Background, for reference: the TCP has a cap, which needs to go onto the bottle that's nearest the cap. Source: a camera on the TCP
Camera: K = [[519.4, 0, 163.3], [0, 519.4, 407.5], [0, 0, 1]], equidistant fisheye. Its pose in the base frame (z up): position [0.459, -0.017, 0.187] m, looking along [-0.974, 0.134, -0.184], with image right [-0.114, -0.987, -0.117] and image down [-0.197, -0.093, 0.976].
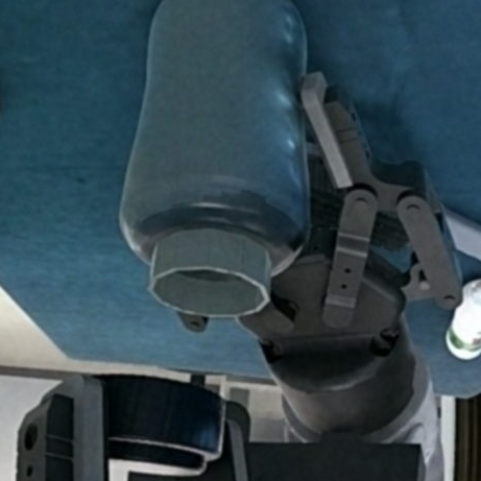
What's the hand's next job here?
Move the cap 13.3 mm right and 3.1 mm away from the camera. Then push it straight on.

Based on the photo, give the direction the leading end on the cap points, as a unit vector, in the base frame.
[-0.02, 0.00, -1.00]

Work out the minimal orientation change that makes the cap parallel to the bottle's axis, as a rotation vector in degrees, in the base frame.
[0, -1, 0]

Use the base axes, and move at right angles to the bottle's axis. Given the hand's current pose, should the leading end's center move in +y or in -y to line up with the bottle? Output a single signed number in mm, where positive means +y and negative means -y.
-12.9

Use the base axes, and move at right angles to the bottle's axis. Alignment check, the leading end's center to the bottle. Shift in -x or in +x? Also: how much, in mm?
-x, 4.7 mm
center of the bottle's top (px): (208, 294)
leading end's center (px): (148, 393)
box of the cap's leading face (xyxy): [72, 370, 225, 411]
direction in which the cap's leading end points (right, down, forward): [0.12, -0.97, 0.20]
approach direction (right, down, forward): [0.12, -0.98, 0.18]
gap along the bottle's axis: 32.2 mm
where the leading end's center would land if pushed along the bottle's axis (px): (162, 284)
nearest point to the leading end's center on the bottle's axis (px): (197, 401)
